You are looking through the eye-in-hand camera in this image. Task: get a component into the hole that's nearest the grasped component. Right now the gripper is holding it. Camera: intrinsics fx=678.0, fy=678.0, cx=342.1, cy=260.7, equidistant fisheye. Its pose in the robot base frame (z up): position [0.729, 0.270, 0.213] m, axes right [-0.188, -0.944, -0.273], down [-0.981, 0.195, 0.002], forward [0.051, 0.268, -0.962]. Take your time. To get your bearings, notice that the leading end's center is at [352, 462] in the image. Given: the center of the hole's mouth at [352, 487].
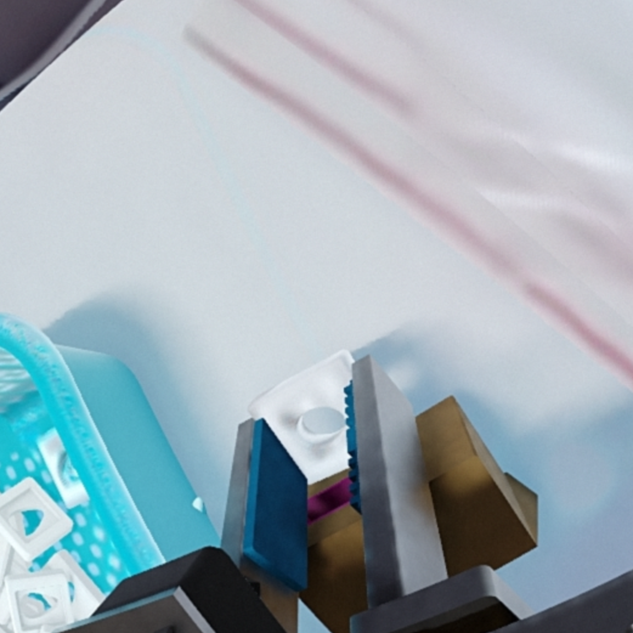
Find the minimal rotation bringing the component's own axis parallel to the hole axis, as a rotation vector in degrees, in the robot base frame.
[1, -4, 0]
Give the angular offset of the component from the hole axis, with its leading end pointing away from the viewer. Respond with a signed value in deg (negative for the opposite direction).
-4
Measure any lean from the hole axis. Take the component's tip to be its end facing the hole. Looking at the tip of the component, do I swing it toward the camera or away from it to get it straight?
Away
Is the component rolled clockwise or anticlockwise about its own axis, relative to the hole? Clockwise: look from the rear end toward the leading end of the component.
Clockwise
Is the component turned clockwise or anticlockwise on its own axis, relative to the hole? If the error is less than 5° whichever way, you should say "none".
Clockwise
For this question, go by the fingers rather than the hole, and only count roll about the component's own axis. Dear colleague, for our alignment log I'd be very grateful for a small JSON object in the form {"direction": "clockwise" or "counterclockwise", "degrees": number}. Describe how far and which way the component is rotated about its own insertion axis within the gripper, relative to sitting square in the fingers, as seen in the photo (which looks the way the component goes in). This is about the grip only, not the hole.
{"direction": "clockwise", "degrees": 5}
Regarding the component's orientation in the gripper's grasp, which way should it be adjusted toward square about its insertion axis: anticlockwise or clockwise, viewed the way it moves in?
Anticlockwise
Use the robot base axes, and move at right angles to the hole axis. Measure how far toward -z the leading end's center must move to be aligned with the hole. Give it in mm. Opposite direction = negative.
-2
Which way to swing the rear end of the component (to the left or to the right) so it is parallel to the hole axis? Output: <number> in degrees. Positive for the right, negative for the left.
-1
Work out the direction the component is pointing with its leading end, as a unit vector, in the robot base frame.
[-0.92, -0.32, -0.24]
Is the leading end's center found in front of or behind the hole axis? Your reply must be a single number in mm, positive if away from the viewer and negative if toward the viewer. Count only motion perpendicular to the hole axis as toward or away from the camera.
0
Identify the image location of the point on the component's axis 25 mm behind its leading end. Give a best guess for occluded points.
[303, 391]
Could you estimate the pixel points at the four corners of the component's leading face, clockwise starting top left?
[313, 474], [399, 435], [394, 448], [306, 487]
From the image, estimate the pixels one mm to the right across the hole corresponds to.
3.5
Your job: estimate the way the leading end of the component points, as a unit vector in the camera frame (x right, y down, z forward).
[0.54, 0.84, 0.10]
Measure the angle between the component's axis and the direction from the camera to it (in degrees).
70°
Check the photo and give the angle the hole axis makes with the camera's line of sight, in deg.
64°
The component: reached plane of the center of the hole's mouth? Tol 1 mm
No
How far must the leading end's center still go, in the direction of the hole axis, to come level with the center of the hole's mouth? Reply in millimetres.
6 mm
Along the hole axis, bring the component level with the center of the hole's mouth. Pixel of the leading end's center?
[364, 478]
